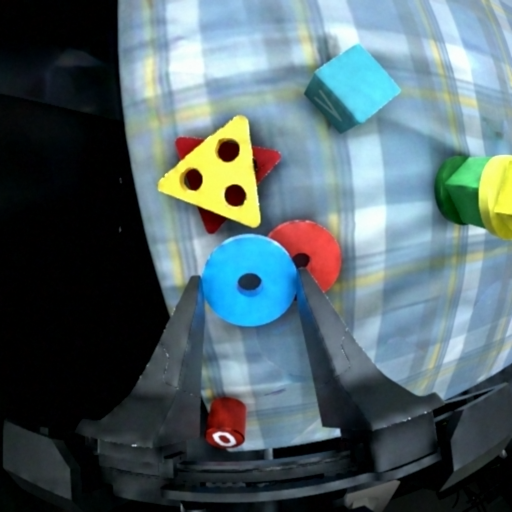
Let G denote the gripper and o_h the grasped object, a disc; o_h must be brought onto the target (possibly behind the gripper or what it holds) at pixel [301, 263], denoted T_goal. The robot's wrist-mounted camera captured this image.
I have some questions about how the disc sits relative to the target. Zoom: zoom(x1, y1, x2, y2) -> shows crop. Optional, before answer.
zoom(60, 120, 360, 420)
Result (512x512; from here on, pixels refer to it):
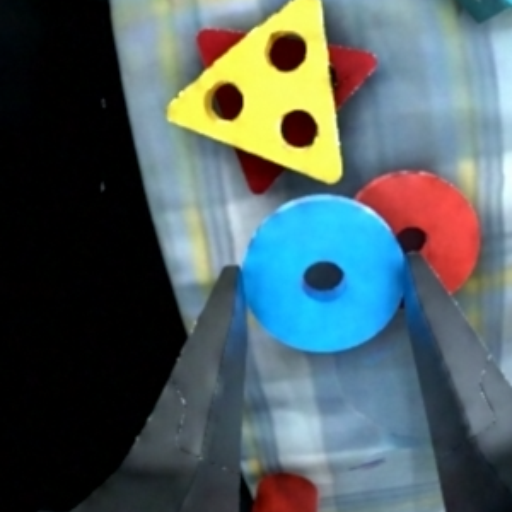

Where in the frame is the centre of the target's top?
[411, 245]

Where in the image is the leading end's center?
[323, 271]

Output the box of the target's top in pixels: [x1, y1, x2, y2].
[341, 174, 479, 308]

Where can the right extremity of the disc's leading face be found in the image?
[399, 255]

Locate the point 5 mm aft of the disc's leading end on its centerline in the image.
[323, 278]

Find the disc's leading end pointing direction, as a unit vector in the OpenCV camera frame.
[-0.05, -0.28, 0.96]

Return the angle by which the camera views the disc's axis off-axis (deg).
21.5°

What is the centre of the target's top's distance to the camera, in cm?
13.6 cm

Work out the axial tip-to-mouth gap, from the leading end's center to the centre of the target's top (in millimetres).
12.2 mm

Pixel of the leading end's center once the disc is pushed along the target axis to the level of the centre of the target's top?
[324, 257]

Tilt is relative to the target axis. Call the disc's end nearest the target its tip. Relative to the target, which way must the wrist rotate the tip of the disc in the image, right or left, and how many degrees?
Right, 3.5 degrees

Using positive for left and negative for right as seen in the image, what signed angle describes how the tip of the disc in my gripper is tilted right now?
3.5°

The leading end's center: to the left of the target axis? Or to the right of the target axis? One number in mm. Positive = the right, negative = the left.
-26.9

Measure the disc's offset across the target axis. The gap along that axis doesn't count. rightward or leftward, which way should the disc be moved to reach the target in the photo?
rightward

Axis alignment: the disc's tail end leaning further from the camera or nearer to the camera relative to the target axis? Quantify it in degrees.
further, 0.9°
